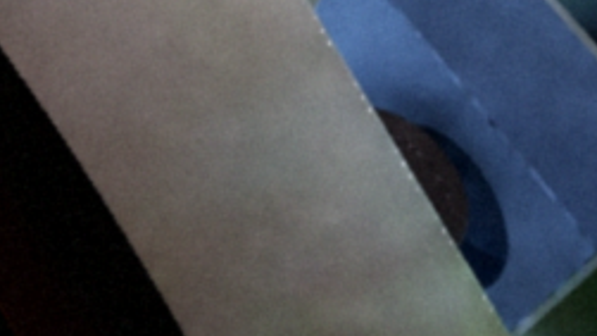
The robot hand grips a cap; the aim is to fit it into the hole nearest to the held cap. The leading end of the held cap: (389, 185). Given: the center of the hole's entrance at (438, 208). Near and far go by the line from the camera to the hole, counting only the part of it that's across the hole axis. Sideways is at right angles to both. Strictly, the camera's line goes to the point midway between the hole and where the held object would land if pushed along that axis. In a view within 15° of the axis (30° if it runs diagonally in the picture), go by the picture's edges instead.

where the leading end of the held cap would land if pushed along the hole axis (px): (414, 171)
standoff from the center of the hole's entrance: 6 mm
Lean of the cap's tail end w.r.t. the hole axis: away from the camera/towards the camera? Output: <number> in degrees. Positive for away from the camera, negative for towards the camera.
-9.1
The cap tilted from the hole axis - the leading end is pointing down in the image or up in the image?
up
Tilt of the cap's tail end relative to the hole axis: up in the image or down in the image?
down
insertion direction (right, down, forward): [0.70, -0.39, 0.60]
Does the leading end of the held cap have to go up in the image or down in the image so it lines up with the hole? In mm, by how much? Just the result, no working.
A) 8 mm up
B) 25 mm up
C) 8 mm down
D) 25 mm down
C
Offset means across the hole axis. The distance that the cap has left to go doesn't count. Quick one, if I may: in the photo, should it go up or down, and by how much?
Down, 8 mm
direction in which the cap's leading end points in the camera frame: [0.50, -0.50, 0.71]
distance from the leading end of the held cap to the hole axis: 8 mm
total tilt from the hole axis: 14.6°
